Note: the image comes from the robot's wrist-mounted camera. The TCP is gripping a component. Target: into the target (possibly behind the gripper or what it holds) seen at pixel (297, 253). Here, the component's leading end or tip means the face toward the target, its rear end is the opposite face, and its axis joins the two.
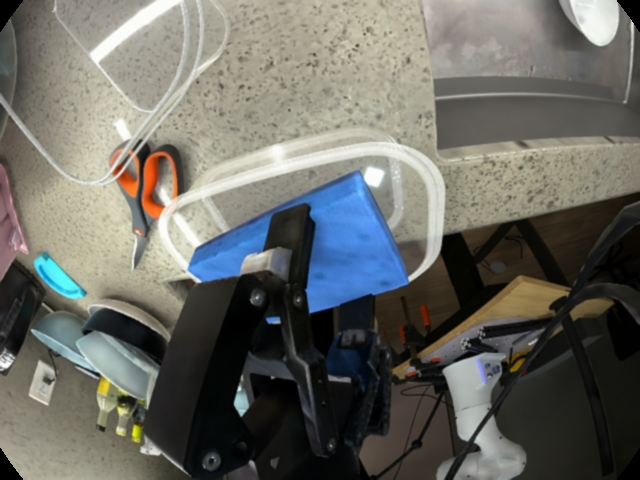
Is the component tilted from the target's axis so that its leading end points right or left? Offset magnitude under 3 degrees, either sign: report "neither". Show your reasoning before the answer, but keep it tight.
Leading end at (298, 253)
10 mm back along its center line: (297, 266)
If it were straight, that would be at (297, 266)
The difference has a component of 0.1 px left
At about 1.74 px/mm, that's 0.1 / 1.74 = 0.1 mm
Its rear end leans asin(0.1 / 10) = 1° that way, so its leading end points right
=> neither
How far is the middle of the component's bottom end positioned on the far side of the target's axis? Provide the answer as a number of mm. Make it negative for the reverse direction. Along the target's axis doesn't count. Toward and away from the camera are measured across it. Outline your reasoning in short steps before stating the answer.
Leading end at (298, 253), target at (297, 253)
Gap along the axis ≈ 11.7 mm
Pushed straight in, it lands at (299, 239)
Its miss has a component of 14.5 px toward the camera
Scale that way ≈ 1.06 px/mm
Offset = 14.5 / 1.06 = 13.7 mm
=> -13.7
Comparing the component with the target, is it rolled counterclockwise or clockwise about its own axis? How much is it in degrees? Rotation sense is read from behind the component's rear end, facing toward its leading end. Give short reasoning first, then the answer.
Across its leading end, its midline runs from (232, 277) to (385, 220)
Matched to the target, that would run from (221, 266) to (390, 236)
So it's rolled about 14° counterclockwise
=> counterclockwise, 14 degrees
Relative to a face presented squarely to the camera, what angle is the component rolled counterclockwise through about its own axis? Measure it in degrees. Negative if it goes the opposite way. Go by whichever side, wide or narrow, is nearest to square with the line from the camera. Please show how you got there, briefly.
Across its leading end, its midline runs from (232, 277) to (385, 220)
Square to the camera, that would run from (210, 245) to (386, 259)
So it's rolled about 35° counterclockwise
=> +35
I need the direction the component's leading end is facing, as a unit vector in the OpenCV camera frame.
[0.00, -0.71, 0.70]
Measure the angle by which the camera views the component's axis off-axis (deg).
48 degrees
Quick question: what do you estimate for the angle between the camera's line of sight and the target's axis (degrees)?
48 degrees
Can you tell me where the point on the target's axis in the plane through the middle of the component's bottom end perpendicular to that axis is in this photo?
(296, 267)
